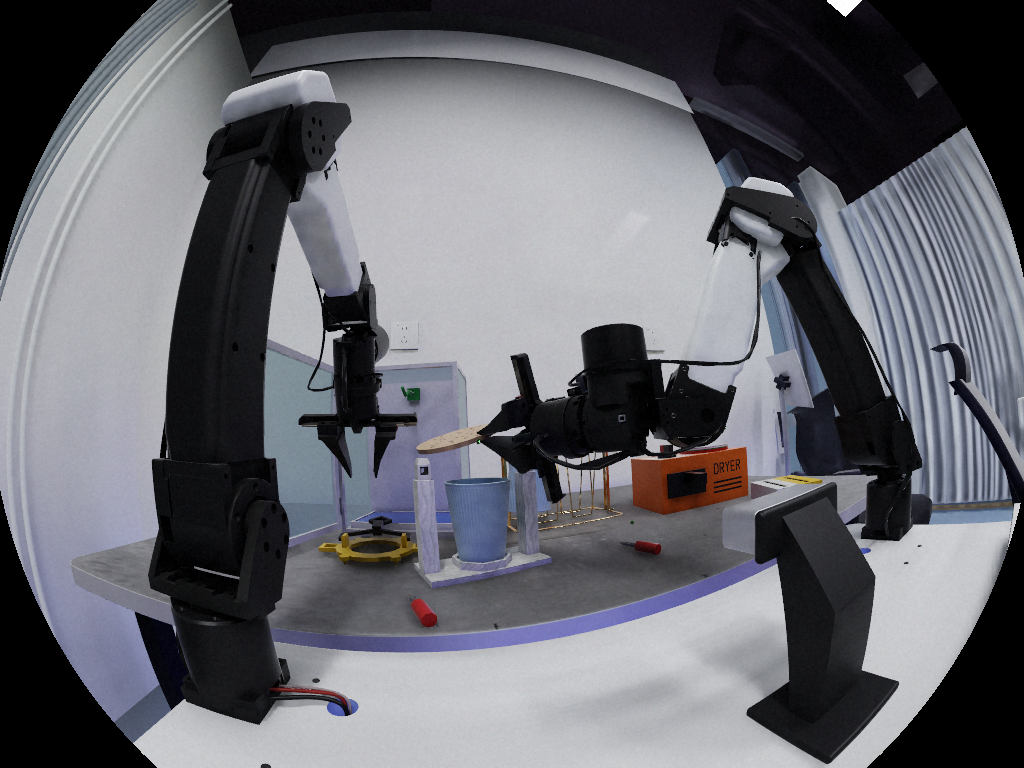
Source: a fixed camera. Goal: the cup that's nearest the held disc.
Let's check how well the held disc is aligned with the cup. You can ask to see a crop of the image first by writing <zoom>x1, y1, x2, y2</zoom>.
<zoom>380, 390, 560, 570</zoom>
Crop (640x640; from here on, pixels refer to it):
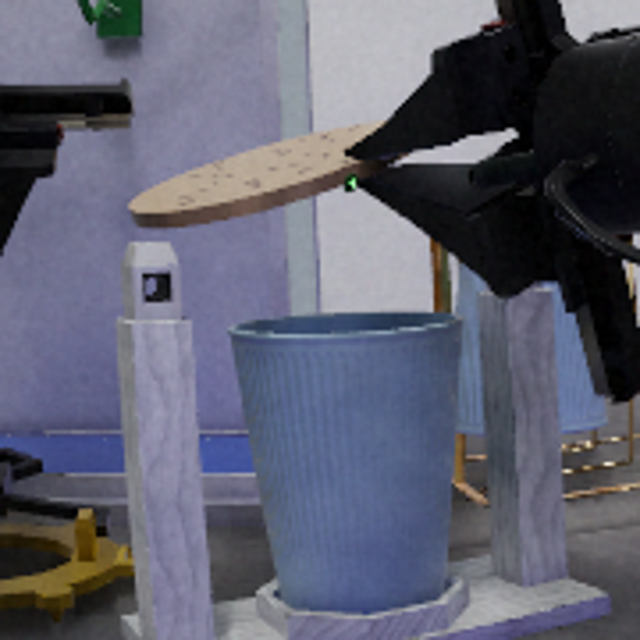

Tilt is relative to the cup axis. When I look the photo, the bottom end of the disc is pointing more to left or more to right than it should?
right

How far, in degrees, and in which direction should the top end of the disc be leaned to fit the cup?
13° to the right

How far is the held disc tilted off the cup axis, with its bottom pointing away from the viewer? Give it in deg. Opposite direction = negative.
11

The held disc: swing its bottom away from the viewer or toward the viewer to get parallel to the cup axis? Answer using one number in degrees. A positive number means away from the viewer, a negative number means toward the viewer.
-11

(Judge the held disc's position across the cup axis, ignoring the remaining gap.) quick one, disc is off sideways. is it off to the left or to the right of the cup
to the left

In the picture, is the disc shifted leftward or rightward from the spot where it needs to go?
It's shifted leftward.

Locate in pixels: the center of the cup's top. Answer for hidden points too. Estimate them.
(345, 322)

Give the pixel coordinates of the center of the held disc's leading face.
(277, 179)

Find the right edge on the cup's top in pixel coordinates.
(464, 315)

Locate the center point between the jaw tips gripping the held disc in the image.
(356, 165)

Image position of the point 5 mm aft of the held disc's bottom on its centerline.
(273, 166)

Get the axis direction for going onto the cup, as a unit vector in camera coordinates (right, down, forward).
[0.06, 0.98, -0.17]

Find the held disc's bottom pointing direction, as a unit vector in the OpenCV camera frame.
[0.26, 0.96, 0.05]

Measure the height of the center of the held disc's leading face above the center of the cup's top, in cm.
5.16 cm

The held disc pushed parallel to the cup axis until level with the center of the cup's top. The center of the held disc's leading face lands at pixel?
(284, 317)

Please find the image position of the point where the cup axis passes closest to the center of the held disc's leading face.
(338, 175)

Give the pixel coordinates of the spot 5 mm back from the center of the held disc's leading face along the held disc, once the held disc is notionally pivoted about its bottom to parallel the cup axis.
(276, 166)
